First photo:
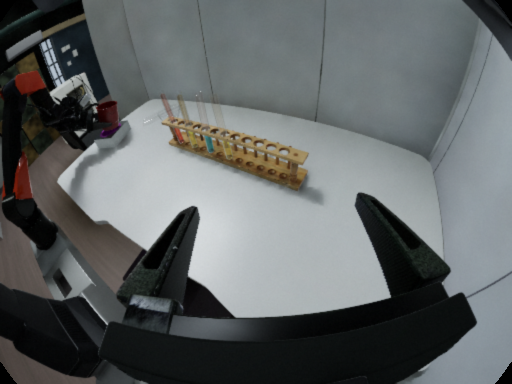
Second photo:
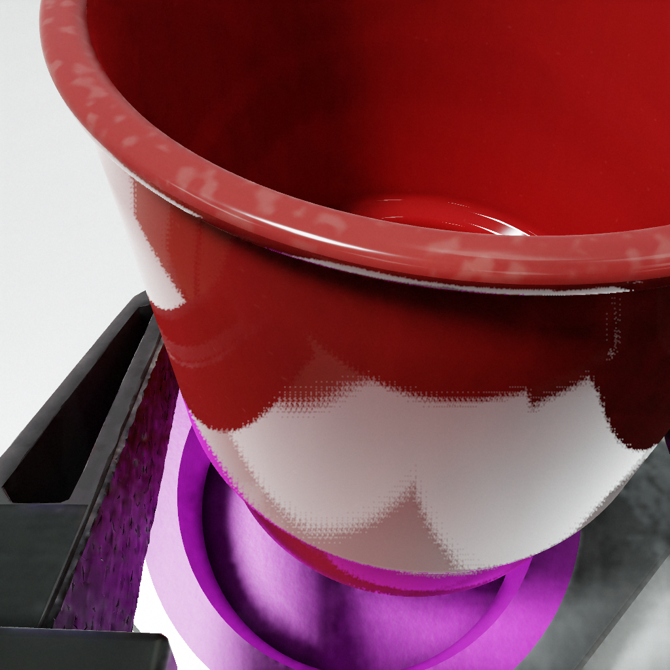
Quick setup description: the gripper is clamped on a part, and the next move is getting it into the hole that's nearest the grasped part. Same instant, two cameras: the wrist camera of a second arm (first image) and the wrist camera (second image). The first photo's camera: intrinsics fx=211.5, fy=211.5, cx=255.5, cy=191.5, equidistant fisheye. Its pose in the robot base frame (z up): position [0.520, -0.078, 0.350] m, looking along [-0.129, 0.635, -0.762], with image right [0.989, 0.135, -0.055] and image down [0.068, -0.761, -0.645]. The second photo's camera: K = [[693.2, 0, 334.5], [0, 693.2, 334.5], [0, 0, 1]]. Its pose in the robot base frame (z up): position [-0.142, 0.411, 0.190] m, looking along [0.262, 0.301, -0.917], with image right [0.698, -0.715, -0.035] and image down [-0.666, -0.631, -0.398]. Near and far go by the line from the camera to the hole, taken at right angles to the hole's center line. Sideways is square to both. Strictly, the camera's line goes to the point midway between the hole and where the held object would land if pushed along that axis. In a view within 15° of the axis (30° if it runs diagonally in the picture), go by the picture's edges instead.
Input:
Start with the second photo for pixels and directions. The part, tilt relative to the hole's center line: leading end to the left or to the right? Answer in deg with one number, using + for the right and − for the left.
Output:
-2

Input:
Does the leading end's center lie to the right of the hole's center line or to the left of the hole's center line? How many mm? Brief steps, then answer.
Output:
Leading end at (402, 421), hole at (357, 479)
Gap along the axis ≈ 14.9 mm
Pushed straight in, it lands at (398, 440)
Its miss has a component of 41.7 px to the right
Scale that way ≈ 4.67 px/mm
Offset = 41.7 / 4.67 = 8.9 mm
Final answer: Right, 8.9 mm

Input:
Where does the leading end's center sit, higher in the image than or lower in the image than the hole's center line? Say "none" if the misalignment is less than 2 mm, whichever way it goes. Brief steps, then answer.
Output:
Leading end at (402, 421), hole at (357, 479)
Gap along the axis ≈ 14.9 mm
Pushed straight in, it lands at (398, 440)
Its miss has a component of 38.2 px toward the top of the picture
Scale that way ≈ 4.61 px/mm
Offset = 38.2 / 4.61 = 8.3 mm
Final answer: Higher

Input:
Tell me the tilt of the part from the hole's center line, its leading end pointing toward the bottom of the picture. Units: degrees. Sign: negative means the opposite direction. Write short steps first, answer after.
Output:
Leading end at (402, 421)
50 mm back along its center line: (429, 239)
If it were straight, that would be at (422, 312)
The difference has a component of 77.7 px toward the top of the picture
At about 6.54 px/mm, that's 77.7 / 6.54 = 11.9 mm
Its upper end leans asin(11.9 / 50) = 14° that way, so its leading end points toward the bottom of the picture
Final answer: 14
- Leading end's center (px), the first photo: (110, 126)
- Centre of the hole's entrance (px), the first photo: (110, 129)
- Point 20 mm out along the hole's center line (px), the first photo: (108, 125)
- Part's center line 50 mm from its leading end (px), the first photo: (108, 114)
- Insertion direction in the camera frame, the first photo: [0.05, 0.65, 0.76]
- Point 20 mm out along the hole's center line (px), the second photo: (357, 456)
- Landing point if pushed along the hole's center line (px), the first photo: (112, 129)

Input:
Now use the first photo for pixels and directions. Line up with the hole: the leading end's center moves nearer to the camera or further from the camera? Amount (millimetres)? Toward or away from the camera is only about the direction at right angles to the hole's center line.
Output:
Further, 9.9 mm

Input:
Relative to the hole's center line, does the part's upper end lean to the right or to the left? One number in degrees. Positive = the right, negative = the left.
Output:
13

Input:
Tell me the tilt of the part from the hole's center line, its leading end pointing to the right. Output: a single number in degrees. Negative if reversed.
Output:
-13
